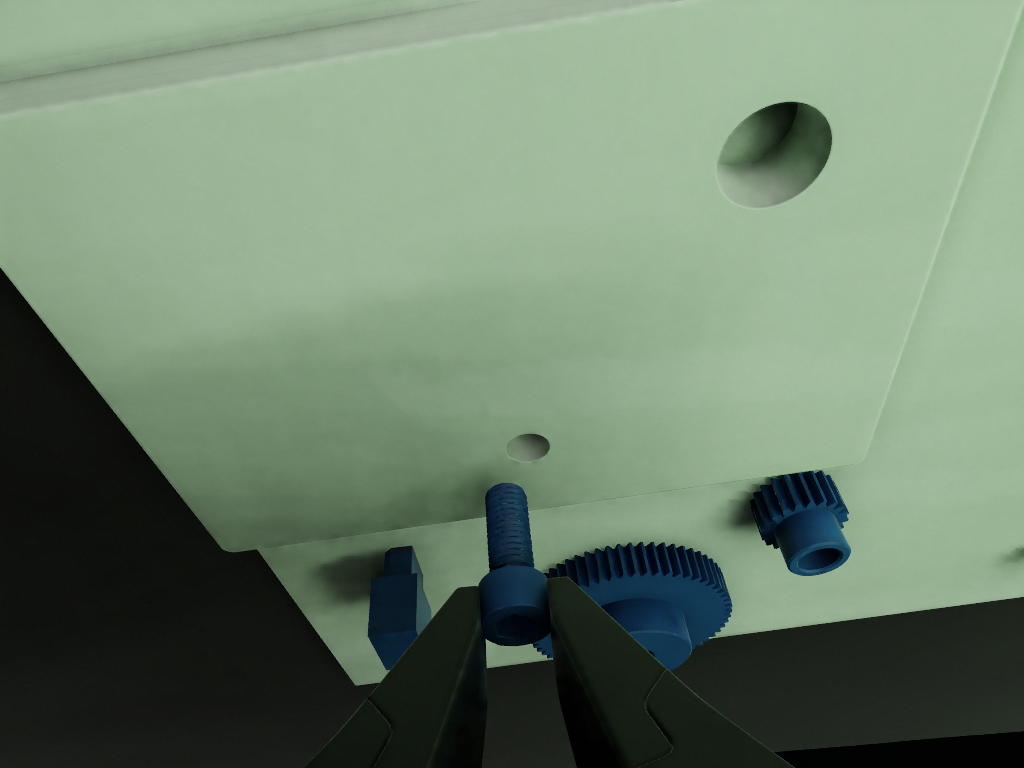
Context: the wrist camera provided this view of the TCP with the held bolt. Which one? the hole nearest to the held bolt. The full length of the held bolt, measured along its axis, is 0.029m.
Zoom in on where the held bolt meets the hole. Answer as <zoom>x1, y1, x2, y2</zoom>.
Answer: <zoom>330, 370, 640, 680</zoom>
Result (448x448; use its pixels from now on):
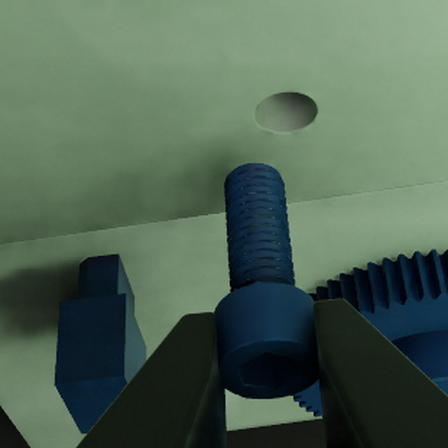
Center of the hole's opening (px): (286, 113)
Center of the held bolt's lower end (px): (254, 182)
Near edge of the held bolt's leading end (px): (251, 162)
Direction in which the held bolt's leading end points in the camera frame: [-0.08, -0.64, 0.76]
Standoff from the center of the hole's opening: 12 mm
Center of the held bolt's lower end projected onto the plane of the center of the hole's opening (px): (248, 115)
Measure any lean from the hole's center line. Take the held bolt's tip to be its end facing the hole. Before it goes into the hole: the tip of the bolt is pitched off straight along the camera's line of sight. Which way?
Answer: Away from the lens
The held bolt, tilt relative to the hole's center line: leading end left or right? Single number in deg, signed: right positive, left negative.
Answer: -0.3
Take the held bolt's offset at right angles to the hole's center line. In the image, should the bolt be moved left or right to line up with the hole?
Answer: Right
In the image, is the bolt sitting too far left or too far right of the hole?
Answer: Left
